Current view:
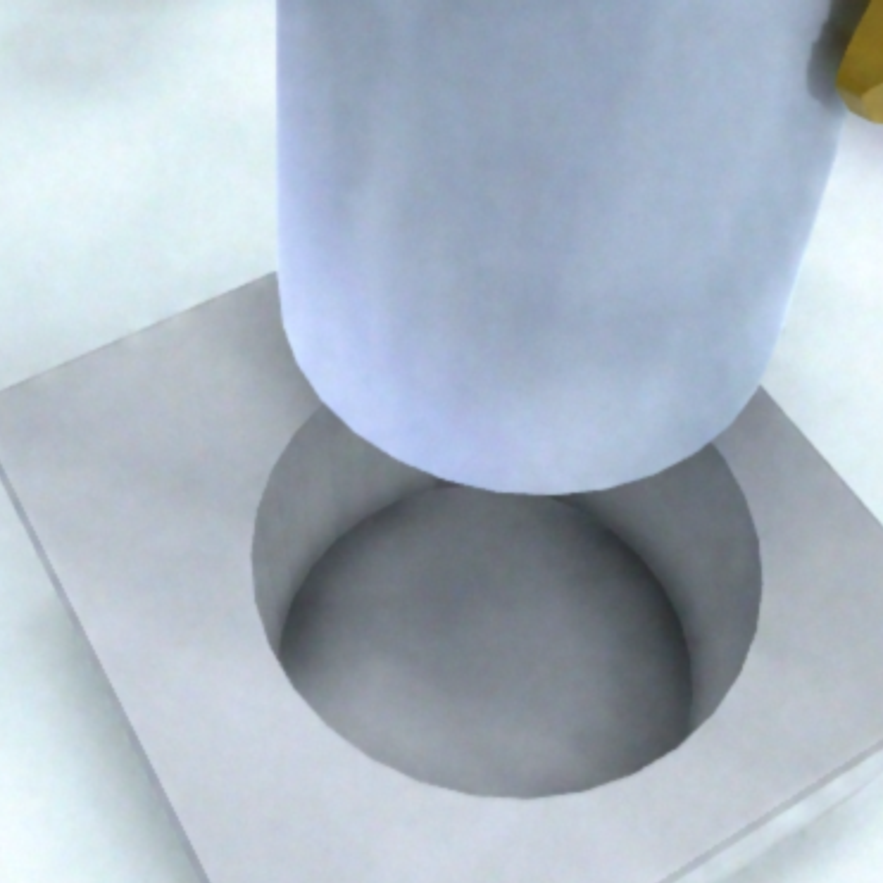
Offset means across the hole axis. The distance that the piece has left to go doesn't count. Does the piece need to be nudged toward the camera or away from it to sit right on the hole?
Toward it
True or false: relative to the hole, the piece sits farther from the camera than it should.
True
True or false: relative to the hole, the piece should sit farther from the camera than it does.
False
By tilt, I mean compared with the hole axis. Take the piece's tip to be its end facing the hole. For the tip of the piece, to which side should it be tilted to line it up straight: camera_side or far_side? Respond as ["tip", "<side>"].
["tip", "far_side"]
